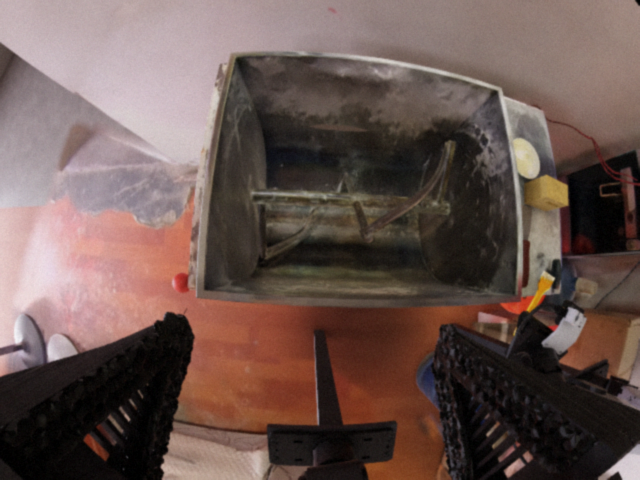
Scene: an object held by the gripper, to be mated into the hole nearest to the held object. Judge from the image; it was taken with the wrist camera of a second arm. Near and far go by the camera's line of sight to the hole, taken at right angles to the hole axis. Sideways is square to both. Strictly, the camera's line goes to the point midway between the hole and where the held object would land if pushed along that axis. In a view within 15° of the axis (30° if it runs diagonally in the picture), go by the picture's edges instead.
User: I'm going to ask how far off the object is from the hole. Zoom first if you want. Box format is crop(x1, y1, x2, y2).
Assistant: crop(440, 180, 630, 370)
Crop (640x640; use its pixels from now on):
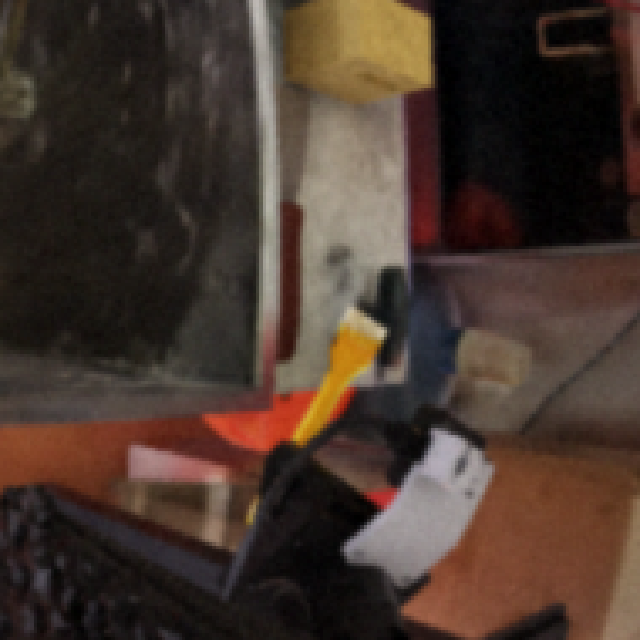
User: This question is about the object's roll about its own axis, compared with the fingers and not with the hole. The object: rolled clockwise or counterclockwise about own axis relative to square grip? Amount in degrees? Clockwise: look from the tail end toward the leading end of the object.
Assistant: Can't tell exactly from this view: somewhere between 9° clockwise and 20° counterclockwise. I'd look again from closer, or from another side.
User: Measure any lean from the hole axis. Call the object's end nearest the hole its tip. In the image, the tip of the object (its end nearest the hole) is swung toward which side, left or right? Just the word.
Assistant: right
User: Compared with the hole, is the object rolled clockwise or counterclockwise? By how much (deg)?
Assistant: Can't tell exactly from this view: somewhere between 17° clockwise and 12° counterclockwise. I'd look again from closer, or from another side.
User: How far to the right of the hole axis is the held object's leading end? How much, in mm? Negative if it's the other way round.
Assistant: +0.4
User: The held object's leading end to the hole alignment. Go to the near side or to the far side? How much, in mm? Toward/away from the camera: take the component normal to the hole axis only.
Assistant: Hard to tell from this view: probably between 0.0 mm and 25.0 mm to the far side. I'd look again from closer, or from another side.
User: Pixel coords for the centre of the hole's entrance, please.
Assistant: (379,82)
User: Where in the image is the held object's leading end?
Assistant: (368,317)
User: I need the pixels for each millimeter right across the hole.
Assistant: 1.6
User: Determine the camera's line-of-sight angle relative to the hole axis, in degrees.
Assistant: 72
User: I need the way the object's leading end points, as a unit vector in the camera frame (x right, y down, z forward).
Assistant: [0.42, -0.89, -0.18]
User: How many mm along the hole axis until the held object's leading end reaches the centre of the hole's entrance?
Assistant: 129.0 mm
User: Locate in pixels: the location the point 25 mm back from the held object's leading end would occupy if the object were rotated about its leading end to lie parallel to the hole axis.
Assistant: (362,365)
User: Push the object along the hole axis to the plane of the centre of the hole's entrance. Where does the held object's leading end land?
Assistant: (380,80)
